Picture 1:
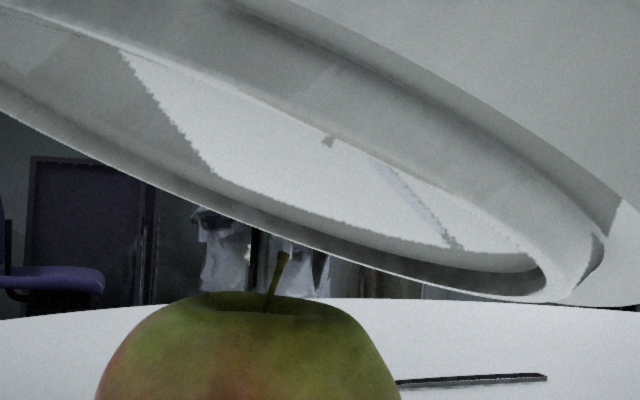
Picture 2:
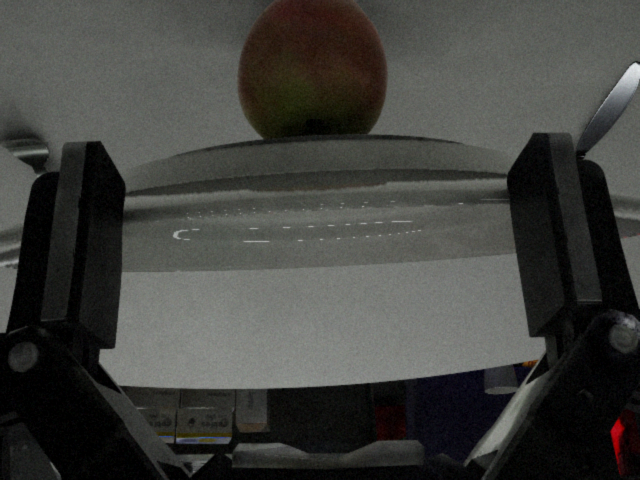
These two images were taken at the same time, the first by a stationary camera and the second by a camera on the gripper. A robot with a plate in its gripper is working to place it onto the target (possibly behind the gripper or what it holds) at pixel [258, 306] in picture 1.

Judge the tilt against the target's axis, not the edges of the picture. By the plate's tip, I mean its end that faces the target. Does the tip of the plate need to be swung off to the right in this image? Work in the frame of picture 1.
Yes.
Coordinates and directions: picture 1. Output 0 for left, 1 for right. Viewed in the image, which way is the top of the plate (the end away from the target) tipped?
1
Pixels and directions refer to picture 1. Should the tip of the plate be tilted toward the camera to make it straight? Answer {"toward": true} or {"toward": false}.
{"toward": false}
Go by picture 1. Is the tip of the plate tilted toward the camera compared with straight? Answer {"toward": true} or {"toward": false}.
{"toward": true}
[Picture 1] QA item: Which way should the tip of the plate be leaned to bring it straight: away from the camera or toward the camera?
The tip should be leaned 6° away from the camera.
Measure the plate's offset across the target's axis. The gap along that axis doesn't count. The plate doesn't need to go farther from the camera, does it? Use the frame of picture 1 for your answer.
Yes, it does.
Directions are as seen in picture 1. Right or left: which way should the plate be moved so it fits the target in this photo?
right
